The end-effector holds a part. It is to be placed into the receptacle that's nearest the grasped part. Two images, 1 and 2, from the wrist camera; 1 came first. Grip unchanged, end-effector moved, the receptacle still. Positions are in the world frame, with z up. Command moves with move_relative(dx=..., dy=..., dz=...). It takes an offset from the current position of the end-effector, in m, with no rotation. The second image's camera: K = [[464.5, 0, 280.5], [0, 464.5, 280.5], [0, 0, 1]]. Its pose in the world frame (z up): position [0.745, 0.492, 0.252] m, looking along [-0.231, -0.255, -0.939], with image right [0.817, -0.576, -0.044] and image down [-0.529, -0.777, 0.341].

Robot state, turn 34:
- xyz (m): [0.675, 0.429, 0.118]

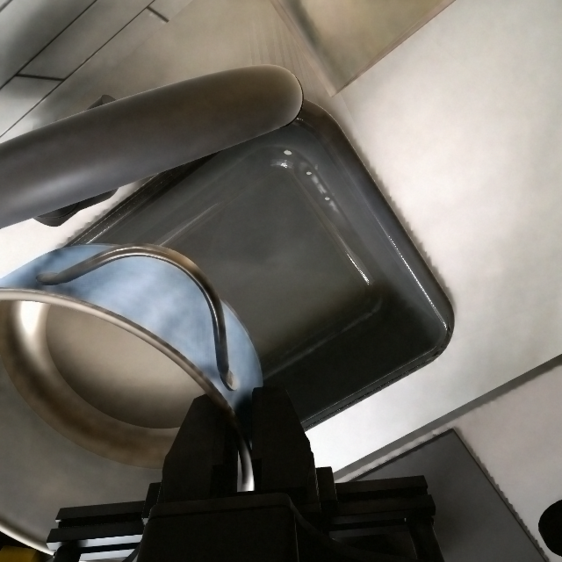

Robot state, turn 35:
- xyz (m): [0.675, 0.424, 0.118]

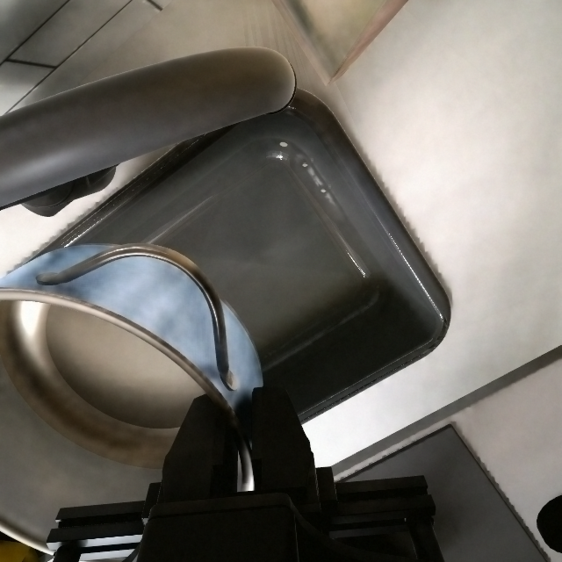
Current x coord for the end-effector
0.675 m
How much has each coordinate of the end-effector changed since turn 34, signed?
[0.000, -0.005, 0.000]
